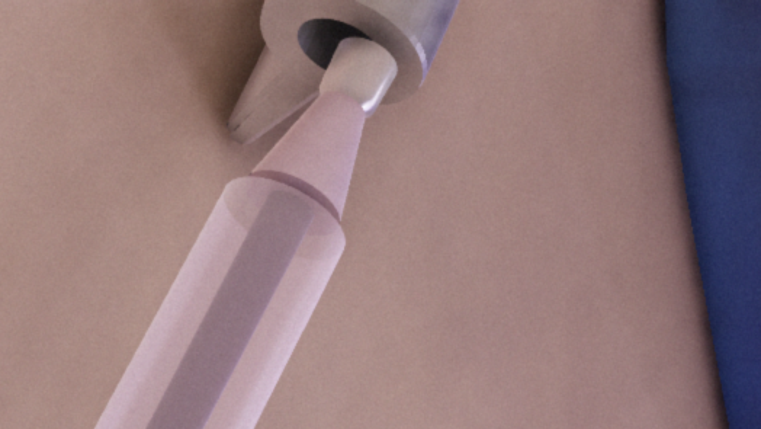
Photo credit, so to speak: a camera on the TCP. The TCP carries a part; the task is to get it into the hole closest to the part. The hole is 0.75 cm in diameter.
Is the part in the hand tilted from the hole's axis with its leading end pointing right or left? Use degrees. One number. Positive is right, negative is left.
2

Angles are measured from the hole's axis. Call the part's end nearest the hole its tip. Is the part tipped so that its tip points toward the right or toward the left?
Its tip points toward the right.

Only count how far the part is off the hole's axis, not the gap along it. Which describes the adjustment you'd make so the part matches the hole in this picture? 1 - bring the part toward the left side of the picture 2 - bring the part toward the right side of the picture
1

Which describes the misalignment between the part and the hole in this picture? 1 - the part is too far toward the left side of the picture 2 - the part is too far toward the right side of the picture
2

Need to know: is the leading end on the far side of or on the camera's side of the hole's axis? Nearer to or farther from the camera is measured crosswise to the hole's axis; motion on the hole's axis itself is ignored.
Camera's side

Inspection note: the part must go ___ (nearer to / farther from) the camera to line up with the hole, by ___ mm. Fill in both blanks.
Farther from, 2.0 mm

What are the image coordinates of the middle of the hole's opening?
(340, 49)

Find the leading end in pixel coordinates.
(367, 59)

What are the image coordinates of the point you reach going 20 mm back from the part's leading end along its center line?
(262, 261)

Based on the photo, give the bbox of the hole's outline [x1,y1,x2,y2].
[297, 18, 383, 79]

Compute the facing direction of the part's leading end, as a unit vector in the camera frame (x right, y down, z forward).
[0.43, -0.83, 0.35]

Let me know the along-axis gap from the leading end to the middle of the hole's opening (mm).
1.1

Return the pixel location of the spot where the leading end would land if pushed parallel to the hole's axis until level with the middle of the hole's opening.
(372, 49)
